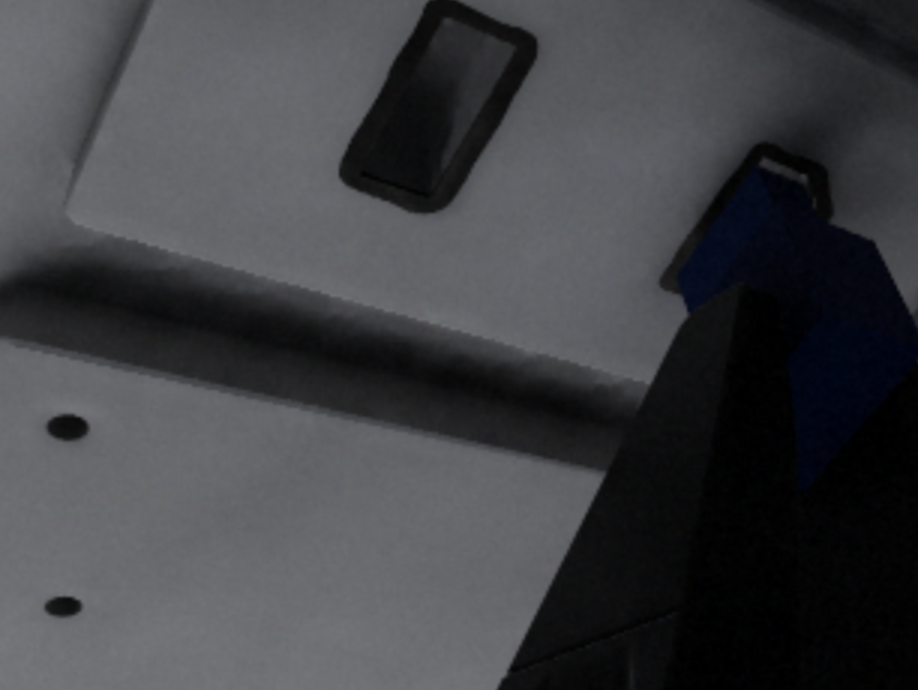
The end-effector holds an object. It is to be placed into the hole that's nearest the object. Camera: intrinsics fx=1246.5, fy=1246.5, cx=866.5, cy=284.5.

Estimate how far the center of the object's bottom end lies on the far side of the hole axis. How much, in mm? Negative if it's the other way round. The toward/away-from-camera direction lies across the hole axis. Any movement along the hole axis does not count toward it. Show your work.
Leading end at (746, 233), hole at (754, 234)
Gap along the axis ≈ 3.8 mm
Pushed straight in, it lands at (738, 212)
Its miss has a component of 26.4 px closer to the camera
Scale that way ≈ 6.84 px/mm
Offset = 26.4 / 6.84 = 3.9 mm
So: -3.9

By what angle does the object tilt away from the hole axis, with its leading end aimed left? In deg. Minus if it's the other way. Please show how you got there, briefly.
Leading end at (746, 233)
20 mm back along its center line: (796, 360)
If it were straight, that would be at (793, 360)
The difference has a component of 2.6 px right
At about 10.33 px/mm, that's 2.6 / 10.33 = 0.3 mm
Its rear end leans asin(0.3 / 20) = 1° that way, so its leading end points left
So: 1
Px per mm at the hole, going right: 8.9
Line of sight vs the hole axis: 41 degrees
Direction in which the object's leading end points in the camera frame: [-0.31, -0.65, 0.70]
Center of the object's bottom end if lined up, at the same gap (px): (762, 255)
